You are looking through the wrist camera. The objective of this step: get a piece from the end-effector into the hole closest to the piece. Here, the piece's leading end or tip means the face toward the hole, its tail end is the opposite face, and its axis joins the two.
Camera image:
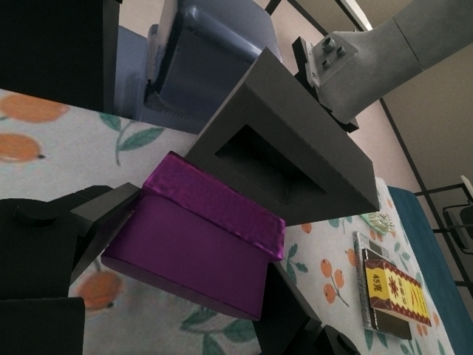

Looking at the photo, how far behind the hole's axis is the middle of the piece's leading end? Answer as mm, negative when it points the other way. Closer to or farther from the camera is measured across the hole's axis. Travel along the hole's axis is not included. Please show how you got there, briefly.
Leading end at (218, 202), hole at (269, 173)
Gap along the axis ≈ 34.0 mm
Pushed straight in, it lands at (238, 156)
Its miss has a component of 5.9 px toward the viewer
Scale that way ≈ 1.03 px/mm
Offset = 5.9 / 1.03 = 5.7 mm
So: -5.7

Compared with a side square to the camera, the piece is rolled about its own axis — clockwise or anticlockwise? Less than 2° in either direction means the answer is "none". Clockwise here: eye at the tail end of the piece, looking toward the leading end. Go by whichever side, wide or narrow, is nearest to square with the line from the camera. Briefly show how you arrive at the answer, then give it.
Across its leading end, its midline runs from (161, 169) to (265, 230)
Square to the camera, that would run from (159, 179) to (275, 224)
So it's rolled about 17° clockwise
So: clockwise

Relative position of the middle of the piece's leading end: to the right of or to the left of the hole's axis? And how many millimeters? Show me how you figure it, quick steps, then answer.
Leading end at (218, 202), hole at (269, 173)
Gap along the axis ≈ 34.0 mm
Pushed straight in, it lands at (238, 156)
Its miss has a component of 35.0 px to the left
Scale that way ≈ 1.59 px/mm
Offset = 35.0 / 1.59 = 22.0 mm
So: 22.0 mm left

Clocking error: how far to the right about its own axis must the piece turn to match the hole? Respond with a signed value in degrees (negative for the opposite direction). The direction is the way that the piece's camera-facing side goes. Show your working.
Across its leading end, its midline runs from (161, 169) to (265, 230)
Matched to the hole, that would run from (162, 166) to (262, 231)
So it's rolled about 4° to the left
So: 4

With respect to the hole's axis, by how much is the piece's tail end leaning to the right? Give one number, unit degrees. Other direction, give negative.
3

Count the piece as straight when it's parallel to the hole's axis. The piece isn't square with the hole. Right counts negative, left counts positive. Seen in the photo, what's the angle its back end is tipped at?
-3°

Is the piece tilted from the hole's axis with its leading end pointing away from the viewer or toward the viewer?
away

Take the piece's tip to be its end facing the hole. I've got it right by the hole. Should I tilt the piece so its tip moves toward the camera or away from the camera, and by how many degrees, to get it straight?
Tip toward the camera, 7°
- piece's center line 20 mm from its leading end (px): (203, 238)
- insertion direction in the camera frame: [0.31, -0.76, 0.56]
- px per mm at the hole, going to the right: 1.6
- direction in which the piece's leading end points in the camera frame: [0.25, -0.71, 0.66]
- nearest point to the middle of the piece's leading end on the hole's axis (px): (256, 221)
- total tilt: 7°
